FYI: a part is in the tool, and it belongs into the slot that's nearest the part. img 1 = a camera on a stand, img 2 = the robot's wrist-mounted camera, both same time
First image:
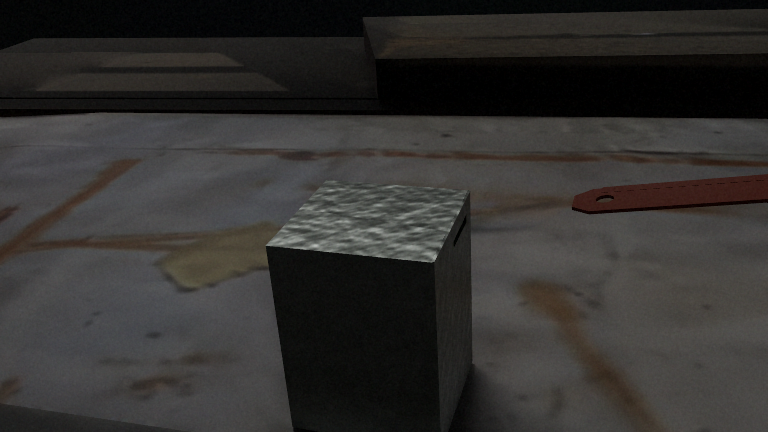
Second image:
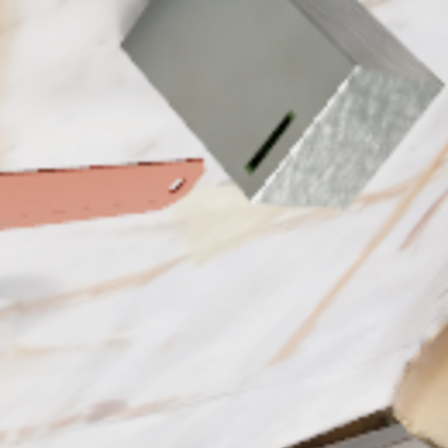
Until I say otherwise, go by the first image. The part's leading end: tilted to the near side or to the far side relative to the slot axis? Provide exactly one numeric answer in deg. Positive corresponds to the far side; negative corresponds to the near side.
6

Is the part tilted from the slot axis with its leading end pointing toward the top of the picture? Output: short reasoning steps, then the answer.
Leading end at x=573, y=202
30 mm back along its center line: x=716, y=192
If it were straight, that would be at x=715, y=213
The difference has a component of 20.5 px toward the top of the picture
At about 4.67 px/mm, that's 20.5 / 4.67 = 4.4 mm
Its tail end leans asin(4.4 / 30) = 8° that way, so its leading end points toward the bottom of the picture
So: No
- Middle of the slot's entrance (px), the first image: x=460, y=231
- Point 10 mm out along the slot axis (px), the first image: x=502, y=235
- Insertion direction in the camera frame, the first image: [-0.95, -0.08, 0.30]
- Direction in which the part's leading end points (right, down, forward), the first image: [-0.92, 0.07, 0.39]
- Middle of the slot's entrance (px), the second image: x=270, y=142
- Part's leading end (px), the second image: x=194, y=182
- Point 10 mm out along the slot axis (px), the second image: x=241, y=139
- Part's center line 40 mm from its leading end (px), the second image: x=73, y=194
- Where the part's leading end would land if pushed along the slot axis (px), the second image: x=270, y=188
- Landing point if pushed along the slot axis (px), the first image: x=465, y=194

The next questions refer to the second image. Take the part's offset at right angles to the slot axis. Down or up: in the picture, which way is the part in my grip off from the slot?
down

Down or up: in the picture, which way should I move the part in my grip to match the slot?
up
